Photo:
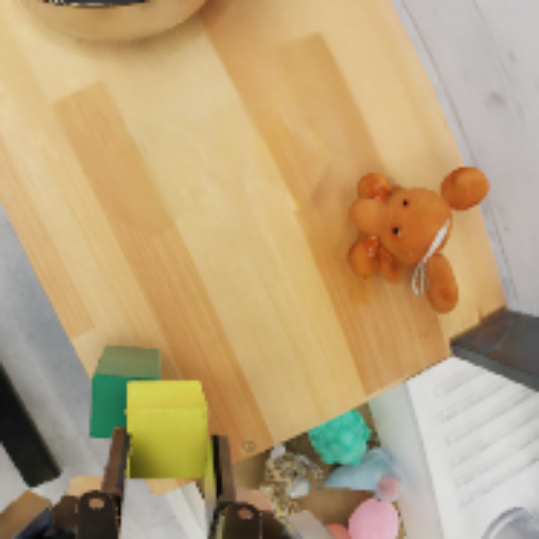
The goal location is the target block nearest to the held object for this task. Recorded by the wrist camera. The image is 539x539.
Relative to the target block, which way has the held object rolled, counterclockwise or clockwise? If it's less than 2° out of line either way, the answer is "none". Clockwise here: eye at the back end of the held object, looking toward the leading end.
Counterclockwise
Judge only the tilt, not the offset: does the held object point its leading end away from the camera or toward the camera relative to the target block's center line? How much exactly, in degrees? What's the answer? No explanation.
4° toward
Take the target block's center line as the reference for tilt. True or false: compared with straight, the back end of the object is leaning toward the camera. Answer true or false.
false
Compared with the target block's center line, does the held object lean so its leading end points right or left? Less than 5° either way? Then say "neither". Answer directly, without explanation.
neither
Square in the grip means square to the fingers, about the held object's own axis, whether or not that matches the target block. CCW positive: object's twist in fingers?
+6°
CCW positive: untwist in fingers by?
-6°
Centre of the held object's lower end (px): (163, 413)
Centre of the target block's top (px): (124, 409)
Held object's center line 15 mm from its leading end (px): (165, 428)
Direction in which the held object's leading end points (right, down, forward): [-0.03, -0.27, 0.96]
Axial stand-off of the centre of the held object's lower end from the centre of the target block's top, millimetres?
Unclear from this far: roughly 0 to 18 mm. A closer look would settle it.
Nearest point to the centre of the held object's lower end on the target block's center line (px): (124, 413)
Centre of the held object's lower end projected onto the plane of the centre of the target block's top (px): (163, 409)
